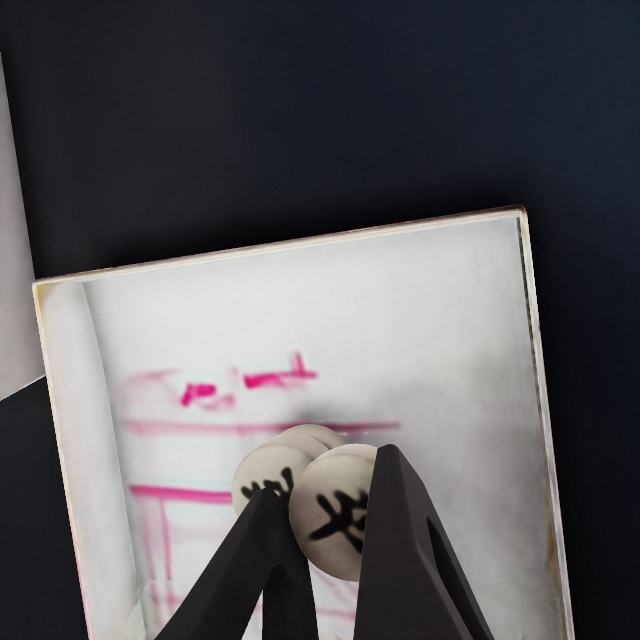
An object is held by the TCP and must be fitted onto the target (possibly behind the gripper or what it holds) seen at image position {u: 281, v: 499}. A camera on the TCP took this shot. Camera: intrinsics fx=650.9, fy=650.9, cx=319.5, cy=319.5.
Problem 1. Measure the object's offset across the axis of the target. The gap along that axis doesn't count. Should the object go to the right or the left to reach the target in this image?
The left
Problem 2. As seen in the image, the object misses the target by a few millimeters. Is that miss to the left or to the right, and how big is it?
To the right, 20.1 mm
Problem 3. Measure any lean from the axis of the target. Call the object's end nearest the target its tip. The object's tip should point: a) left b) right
a
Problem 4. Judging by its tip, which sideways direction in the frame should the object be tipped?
Left
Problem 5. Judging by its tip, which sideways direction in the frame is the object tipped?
Right
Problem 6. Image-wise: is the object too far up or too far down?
Too far up
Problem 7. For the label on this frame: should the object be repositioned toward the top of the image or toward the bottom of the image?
Bottom
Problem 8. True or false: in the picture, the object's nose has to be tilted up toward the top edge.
True
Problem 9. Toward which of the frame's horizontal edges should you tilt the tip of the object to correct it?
Toward the top edge
